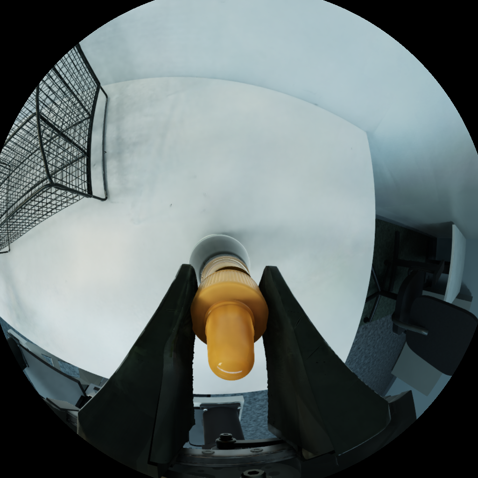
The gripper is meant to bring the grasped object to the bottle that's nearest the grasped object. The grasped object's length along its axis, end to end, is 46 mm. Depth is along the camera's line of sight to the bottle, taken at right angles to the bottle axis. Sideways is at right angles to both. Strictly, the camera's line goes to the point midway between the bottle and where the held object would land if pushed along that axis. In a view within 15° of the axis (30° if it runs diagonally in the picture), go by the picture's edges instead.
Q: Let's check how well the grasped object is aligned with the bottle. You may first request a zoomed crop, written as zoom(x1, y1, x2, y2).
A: zoom(140, 220, 300, 380)
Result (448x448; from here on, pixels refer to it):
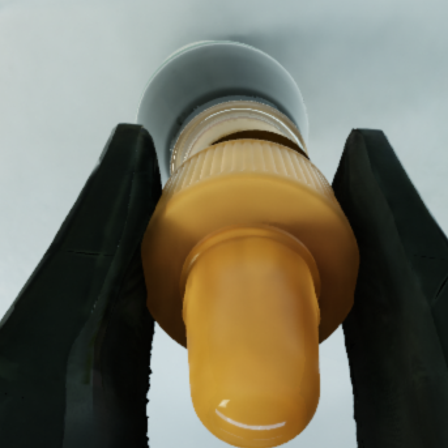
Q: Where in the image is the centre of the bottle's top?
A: [253, 196]
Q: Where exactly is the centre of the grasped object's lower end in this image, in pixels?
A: [247, 227]
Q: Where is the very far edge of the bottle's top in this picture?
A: [276, 251]
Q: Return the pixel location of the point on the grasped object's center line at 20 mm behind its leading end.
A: [250, 284]
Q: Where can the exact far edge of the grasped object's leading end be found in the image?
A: [279, 300]
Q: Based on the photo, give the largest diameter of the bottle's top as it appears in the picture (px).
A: 135
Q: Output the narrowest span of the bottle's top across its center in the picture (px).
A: 125
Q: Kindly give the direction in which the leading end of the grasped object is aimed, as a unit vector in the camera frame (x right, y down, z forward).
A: [-0.07, -0.03, 1.00]
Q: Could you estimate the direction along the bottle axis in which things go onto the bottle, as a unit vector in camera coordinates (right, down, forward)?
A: [-0.19, -0.03, 0.98]
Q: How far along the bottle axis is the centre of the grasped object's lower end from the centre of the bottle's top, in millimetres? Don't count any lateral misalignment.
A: 10.0 mm
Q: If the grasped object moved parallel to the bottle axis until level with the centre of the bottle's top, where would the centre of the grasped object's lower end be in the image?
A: [240, 207]
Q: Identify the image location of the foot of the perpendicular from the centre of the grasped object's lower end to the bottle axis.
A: [262, 214]
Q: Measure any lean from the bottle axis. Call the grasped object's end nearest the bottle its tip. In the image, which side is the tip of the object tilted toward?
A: Right
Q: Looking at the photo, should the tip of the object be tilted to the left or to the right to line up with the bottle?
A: To the left.
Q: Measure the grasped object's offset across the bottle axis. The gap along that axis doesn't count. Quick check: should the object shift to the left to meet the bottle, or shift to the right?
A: It should shift to the right.
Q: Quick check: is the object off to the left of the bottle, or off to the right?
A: It's off to the left.
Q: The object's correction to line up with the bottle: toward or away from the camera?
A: Toward
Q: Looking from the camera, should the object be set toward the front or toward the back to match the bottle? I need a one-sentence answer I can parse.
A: It should be set toward the front.
